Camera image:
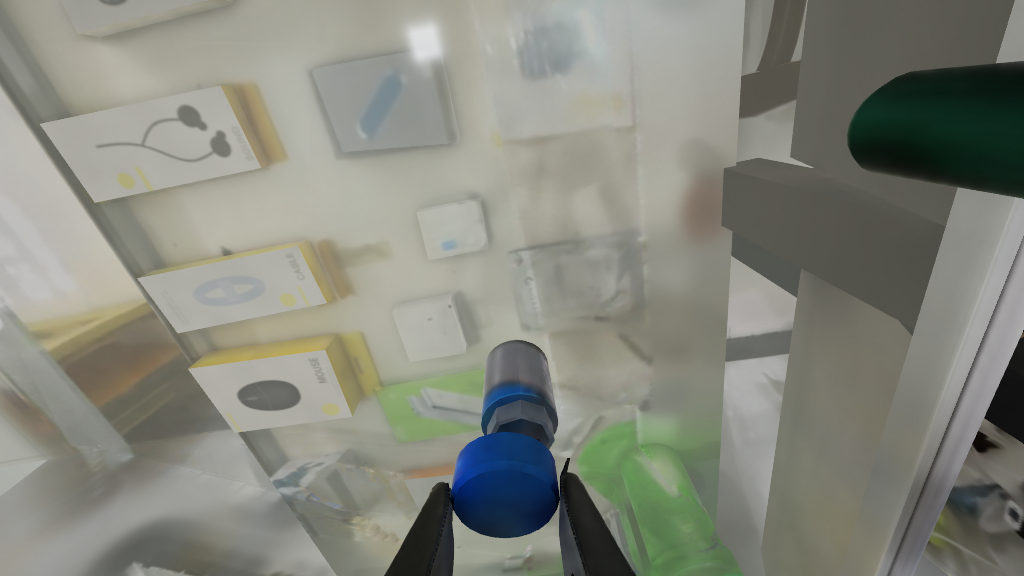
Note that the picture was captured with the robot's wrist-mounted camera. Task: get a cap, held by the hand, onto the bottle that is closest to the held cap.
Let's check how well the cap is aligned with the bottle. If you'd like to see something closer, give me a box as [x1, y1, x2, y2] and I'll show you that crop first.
[410, 340, 610, 540]
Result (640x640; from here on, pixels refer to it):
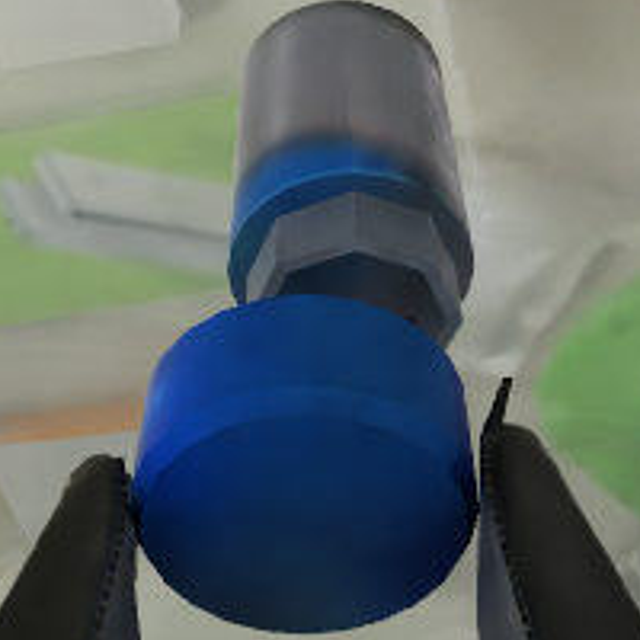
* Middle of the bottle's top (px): [354, 322]
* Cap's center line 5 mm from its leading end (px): [304, 471]
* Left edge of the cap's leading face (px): [143, 419]
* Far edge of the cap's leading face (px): [310, 524]
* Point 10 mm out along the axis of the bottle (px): [359, 412]
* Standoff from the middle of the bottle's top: 16.8 mm
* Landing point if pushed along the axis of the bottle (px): [304, 260]
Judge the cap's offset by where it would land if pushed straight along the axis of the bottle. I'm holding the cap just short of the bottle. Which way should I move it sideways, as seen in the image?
Right.
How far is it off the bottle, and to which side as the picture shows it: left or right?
4.5 mm to the left
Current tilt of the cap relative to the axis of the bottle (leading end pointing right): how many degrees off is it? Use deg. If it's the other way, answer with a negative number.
1
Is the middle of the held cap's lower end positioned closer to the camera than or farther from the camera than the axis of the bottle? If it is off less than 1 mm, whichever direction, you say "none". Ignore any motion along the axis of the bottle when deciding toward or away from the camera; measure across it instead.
Closer
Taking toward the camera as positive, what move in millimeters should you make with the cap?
-8.2 mm
